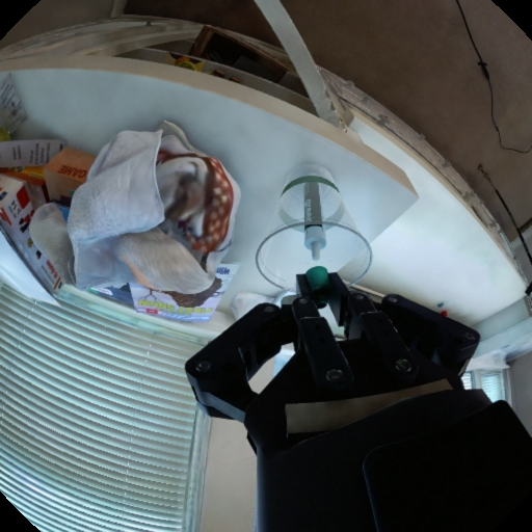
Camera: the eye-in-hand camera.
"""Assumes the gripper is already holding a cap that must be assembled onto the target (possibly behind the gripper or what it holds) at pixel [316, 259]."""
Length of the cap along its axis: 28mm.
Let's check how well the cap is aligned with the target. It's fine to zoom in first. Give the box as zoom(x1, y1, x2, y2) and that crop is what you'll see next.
zoom(250, 230, 360, 340)
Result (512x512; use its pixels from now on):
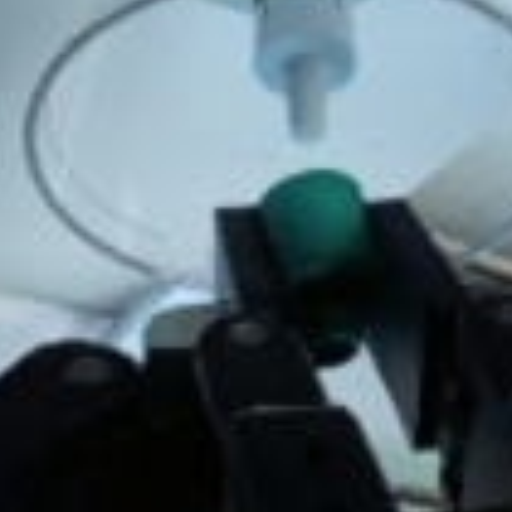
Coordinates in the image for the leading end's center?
(308, 204)
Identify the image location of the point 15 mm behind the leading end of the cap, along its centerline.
(319, 281)
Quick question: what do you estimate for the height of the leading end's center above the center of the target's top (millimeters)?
13.0
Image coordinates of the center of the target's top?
(308, 140)
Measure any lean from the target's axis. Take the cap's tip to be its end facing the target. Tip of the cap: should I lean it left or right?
Right.
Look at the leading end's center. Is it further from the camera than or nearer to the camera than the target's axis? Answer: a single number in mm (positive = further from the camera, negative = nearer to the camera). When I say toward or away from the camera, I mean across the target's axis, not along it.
-0.5
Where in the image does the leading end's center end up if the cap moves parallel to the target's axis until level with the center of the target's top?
(305, 138)
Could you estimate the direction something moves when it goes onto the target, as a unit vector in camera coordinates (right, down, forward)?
[0.09, -0.81, 0.58]
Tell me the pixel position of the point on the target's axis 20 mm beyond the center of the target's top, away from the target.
(312, 243)
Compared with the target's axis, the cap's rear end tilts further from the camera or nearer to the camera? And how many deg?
5.6° nearer
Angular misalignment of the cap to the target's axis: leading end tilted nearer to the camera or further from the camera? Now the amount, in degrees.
5.6° further
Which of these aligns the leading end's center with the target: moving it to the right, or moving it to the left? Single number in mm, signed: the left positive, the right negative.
-0.4
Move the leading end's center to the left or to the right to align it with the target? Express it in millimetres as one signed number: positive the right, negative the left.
+0.4
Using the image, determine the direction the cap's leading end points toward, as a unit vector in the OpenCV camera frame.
[0.03, -0.74, 0.67]
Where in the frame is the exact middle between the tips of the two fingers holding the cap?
(308, 261)
